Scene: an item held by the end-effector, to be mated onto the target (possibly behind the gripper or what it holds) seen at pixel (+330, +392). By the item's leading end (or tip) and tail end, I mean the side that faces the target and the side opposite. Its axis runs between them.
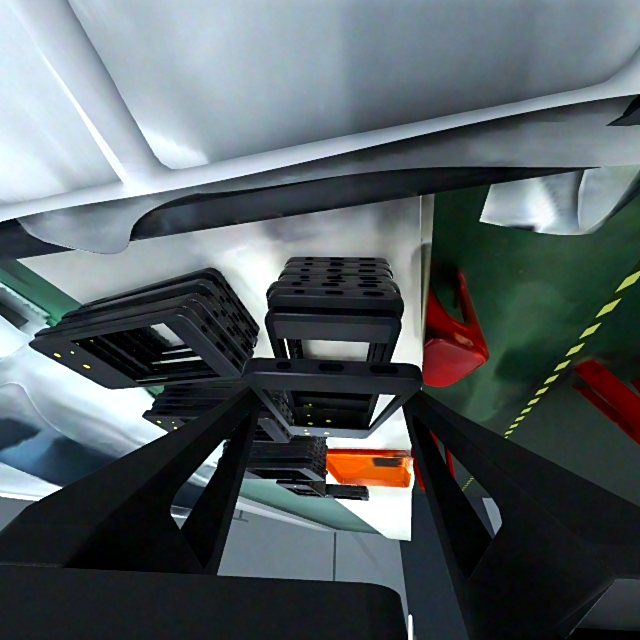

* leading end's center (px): (329, 409)
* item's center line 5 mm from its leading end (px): (329, 417)
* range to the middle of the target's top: 17.7 cm
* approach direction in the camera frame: [0.09, -0.69, 0.72]
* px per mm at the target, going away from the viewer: 0.6
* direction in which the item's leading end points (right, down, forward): [0.05, -0.81, 0.59]
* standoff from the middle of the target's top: 16 mm
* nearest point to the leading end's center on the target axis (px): (329, 412)
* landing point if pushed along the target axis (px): (330, 389)
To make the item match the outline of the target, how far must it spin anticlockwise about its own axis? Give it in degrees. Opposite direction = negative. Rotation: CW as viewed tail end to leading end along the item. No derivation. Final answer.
1
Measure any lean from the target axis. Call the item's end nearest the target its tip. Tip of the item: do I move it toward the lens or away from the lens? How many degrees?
Away from the lens, 10°
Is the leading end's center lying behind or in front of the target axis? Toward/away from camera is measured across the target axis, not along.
in front
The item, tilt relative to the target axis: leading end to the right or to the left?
left
